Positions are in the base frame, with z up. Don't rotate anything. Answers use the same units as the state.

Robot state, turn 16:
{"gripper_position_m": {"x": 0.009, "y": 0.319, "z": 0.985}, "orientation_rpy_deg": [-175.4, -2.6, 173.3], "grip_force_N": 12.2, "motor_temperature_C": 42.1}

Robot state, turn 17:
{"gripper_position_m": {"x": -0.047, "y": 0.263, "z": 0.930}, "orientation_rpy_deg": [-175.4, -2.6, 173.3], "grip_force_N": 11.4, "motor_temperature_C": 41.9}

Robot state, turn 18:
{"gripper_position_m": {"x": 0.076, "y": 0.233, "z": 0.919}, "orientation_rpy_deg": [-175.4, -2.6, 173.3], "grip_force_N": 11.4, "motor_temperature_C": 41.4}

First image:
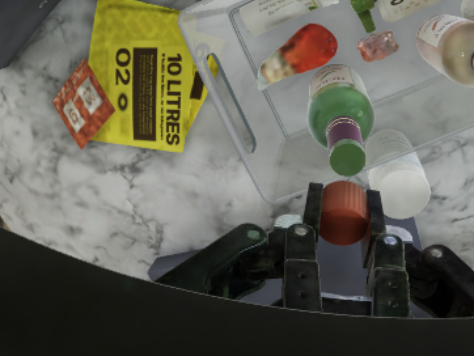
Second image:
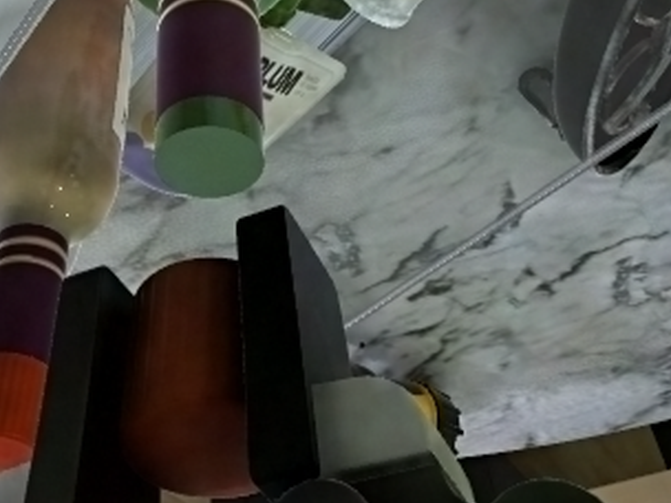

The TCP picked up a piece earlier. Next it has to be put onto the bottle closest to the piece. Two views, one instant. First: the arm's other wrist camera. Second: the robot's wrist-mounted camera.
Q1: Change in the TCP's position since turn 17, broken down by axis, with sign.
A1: {"x": 0.123, "y": -0.030, "z": -0.011}

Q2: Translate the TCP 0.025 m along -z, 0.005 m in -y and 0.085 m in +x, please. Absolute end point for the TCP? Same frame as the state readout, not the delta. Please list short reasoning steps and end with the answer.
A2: Now at {"x": 0.076, "y": 0.233, "z": 0.919}
Move by {"x": 0.085, "y": -0.005, "z": -0.025}
x: 0.076 + 0.085 = 0.161
y: 0.233 - 0.005 = 0.228
z: 0.919 - 0.025 = 0.894
So: {"x": 0.161, "y": 0.228, "z": 0.894}
